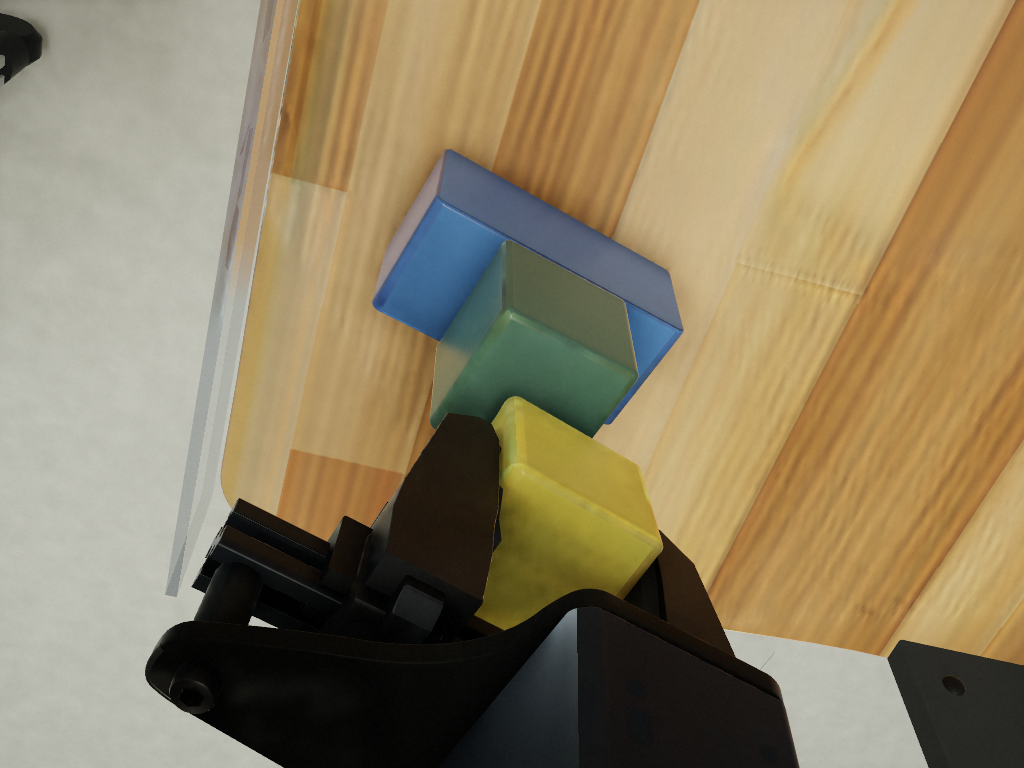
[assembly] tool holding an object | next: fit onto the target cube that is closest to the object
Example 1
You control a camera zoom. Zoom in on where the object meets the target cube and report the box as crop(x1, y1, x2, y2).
crop(280, 170, 760, 650)
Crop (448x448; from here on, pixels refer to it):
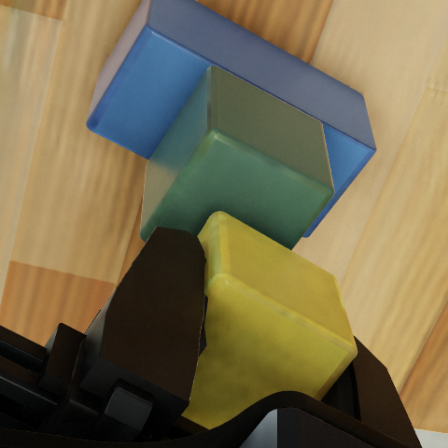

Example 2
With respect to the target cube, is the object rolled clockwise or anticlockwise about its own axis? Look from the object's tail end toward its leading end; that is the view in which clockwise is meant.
clockwise

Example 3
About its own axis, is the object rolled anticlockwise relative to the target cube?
no

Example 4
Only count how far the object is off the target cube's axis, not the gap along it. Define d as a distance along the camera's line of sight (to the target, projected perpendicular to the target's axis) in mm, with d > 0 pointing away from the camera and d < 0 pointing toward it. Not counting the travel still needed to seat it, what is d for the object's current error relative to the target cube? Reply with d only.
14

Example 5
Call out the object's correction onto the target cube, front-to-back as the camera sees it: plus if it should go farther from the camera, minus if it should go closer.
-14 mm

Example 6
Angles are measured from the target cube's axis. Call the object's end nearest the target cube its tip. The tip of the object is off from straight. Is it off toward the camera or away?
away

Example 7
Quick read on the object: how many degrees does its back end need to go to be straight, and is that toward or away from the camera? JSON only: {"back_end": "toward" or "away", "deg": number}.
{"back_end": "away", "deg": 11}

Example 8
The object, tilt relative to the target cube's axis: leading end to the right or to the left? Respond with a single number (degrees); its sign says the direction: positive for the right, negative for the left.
-2

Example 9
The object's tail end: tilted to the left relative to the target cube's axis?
no
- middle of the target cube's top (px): (236, 218)
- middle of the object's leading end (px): (237, 299)
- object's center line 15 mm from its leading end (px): (241, 337)
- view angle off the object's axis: 28 degrees
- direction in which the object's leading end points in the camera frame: [-0.02, -0.38, 0.92]
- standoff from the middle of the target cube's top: 9 mm
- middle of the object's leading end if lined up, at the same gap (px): (236, 244)
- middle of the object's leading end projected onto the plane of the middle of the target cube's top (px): (236, 272)
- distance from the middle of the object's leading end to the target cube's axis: 14 mm
